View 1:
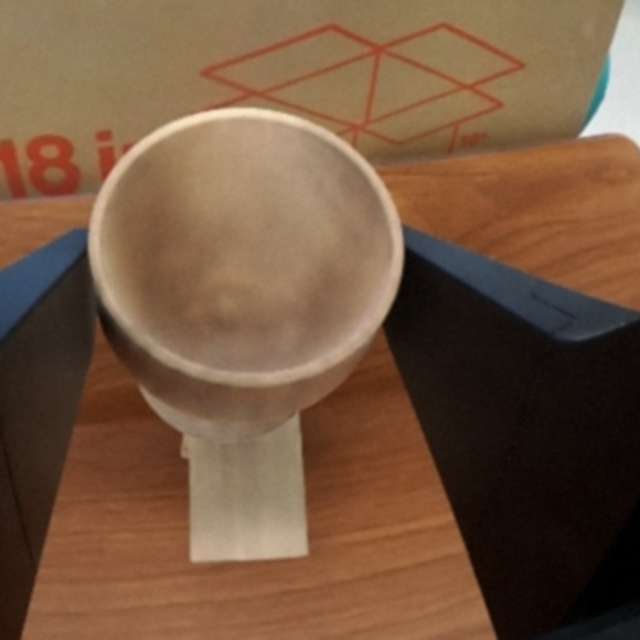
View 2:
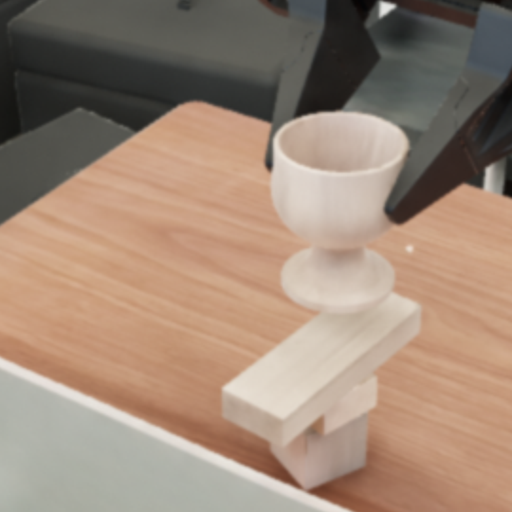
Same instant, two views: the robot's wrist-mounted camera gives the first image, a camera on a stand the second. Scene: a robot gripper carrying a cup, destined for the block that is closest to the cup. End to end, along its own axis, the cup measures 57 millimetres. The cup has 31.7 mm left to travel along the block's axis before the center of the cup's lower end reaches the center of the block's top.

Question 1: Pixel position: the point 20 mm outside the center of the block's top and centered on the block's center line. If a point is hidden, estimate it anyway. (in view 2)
x=325, y=301
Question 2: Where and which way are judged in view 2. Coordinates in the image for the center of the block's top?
x=325, y=344
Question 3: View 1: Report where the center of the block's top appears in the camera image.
x=243, y=393
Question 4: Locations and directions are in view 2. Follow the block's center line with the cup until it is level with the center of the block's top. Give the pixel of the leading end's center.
x=336, y=351
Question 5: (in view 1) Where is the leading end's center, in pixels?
x=226, y=352
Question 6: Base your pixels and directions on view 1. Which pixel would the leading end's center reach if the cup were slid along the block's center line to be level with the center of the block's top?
x=220, y=390
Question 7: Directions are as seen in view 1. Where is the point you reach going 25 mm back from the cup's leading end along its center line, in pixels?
x=233, y=312
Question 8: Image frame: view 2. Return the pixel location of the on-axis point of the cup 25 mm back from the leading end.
x=339, y=223
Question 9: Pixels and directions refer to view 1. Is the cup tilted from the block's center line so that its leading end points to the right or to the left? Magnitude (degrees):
0.8° left
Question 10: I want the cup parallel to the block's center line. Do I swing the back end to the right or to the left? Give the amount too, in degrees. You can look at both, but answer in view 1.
0.8° left
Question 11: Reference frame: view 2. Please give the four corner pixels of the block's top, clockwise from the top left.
x=219, y=387, x=362, y=278, x=422, y=304, x=282, y=419
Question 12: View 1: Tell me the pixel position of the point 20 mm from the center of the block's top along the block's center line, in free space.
x=249, y=371
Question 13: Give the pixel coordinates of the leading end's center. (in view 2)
x=337, y=282
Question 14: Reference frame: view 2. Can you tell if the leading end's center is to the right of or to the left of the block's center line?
Right
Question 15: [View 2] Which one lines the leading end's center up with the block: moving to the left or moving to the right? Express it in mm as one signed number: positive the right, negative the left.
-4.2
